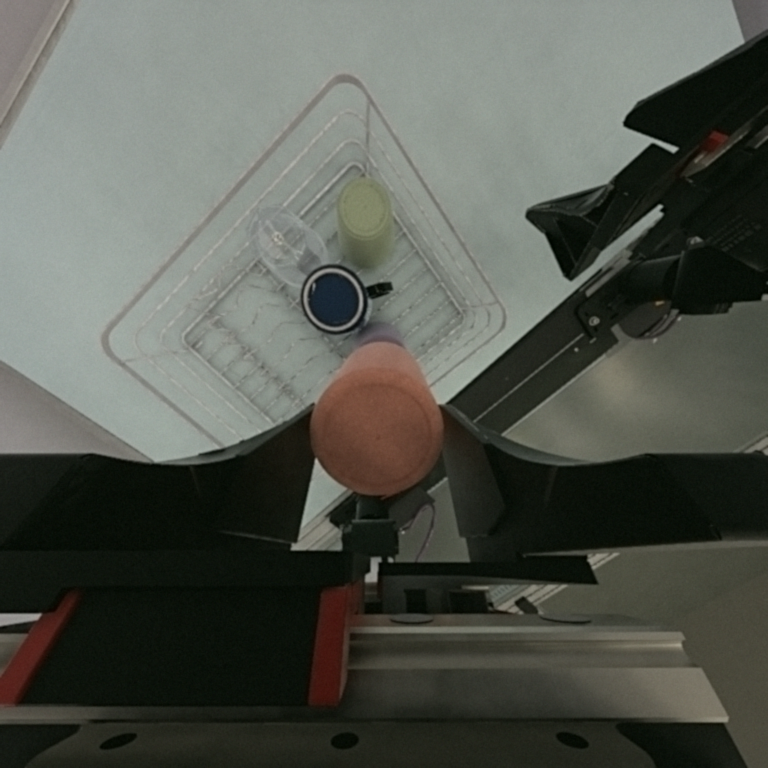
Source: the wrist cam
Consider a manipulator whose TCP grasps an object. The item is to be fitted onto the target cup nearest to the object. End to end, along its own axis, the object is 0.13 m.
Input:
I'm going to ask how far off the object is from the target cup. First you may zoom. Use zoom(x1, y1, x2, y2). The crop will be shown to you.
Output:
zoom(230, 250, 490, 510)
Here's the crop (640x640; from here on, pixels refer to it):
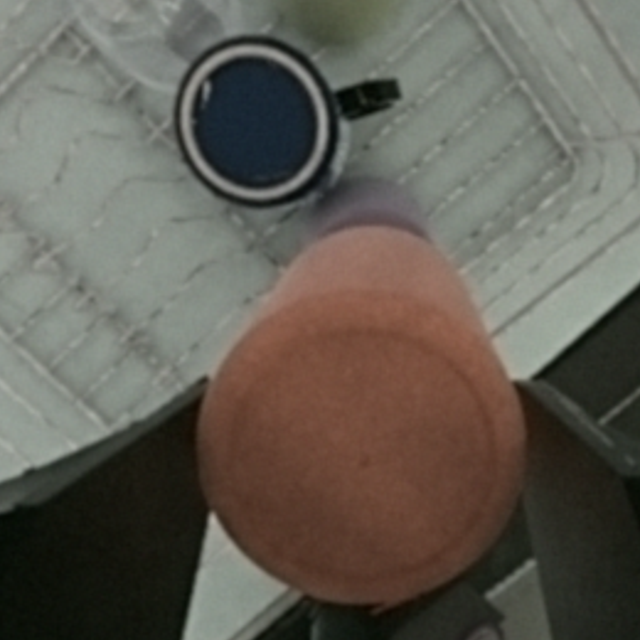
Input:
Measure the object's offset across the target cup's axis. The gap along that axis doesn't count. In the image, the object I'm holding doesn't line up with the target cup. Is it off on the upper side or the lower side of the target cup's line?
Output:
lower
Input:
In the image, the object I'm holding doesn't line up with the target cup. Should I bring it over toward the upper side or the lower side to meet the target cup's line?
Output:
upper
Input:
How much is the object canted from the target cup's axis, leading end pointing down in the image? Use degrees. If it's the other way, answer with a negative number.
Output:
5
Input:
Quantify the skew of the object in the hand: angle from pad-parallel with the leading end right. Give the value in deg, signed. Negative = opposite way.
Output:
0
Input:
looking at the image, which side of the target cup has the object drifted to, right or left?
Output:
left
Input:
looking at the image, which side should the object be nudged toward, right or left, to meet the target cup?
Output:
right
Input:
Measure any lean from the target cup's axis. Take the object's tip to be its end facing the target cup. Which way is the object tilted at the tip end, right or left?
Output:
Right
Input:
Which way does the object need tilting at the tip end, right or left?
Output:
Left
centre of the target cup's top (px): [374, 279]
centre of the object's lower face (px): [372, 331]
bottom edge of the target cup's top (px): [375, 342]
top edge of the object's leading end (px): [372, 226]
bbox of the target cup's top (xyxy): [310, 213, 439, 341]
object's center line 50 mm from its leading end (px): [369, 360]
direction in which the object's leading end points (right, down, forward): [0.01, -0.19, 0.98]
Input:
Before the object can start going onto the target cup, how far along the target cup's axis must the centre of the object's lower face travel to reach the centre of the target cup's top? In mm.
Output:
Hard to tell when looking along the axis: probably 12 to 38 mm. A look from the side would settle it.
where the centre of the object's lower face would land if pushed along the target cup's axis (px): [370, 317]
